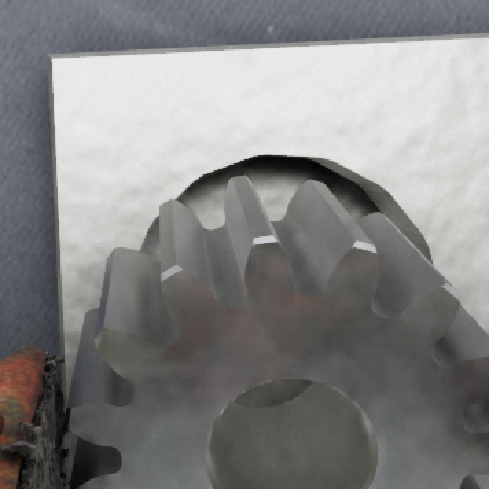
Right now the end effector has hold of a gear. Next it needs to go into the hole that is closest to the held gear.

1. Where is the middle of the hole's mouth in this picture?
[282, 309]
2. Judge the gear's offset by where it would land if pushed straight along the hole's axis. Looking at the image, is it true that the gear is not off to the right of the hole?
Yes
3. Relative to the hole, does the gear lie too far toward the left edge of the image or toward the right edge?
It lies too far toward the left edge.
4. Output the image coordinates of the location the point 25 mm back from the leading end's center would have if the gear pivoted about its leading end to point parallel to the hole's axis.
[295, 405]
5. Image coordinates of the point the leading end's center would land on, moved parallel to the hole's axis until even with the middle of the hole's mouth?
[242, 318]
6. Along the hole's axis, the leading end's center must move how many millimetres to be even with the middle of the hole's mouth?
Can't tell exactly from nearly end-on: probably 13 to 27 mm. A look from the side would settle it.
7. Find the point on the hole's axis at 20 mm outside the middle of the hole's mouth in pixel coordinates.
[308, 338]
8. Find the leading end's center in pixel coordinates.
[260, 347]
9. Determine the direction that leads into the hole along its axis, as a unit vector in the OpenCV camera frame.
[0.05, -0.04, 1.00]
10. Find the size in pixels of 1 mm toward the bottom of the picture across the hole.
7.1
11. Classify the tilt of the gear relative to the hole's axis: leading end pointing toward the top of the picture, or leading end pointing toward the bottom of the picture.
Up
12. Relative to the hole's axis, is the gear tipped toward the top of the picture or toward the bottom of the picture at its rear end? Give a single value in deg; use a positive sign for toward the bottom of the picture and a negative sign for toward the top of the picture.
+11
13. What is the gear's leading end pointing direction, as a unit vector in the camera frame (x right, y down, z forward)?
[0.06, -0.24, 0.97]
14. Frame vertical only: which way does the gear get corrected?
Toward the top
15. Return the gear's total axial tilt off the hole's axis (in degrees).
11°
